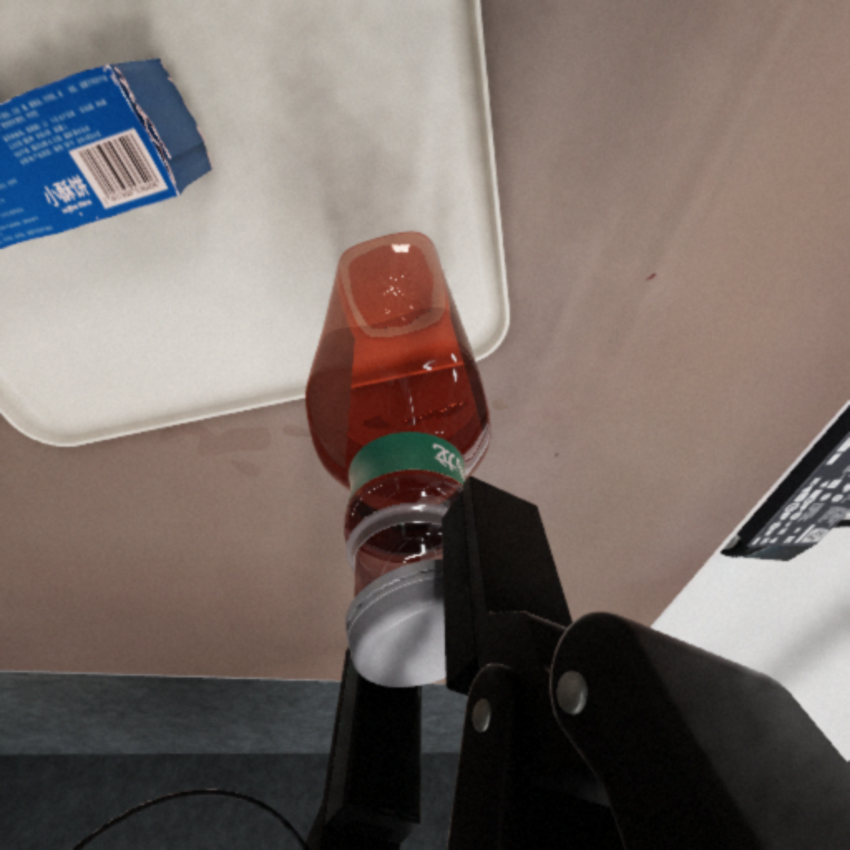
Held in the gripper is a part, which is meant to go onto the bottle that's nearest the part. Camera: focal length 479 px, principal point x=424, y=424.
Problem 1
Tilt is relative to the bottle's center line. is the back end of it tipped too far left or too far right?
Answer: right
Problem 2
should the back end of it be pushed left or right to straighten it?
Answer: left
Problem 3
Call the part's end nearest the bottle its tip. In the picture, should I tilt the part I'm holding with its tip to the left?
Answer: No
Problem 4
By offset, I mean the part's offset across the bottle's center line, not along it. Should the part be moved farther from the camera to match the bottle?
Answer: Yes
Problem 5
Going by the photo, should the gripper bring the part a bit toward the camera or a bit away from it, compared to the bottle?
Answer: A bit away from the camera, 3.3 mm.
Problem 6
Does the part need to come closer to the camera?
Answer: No.
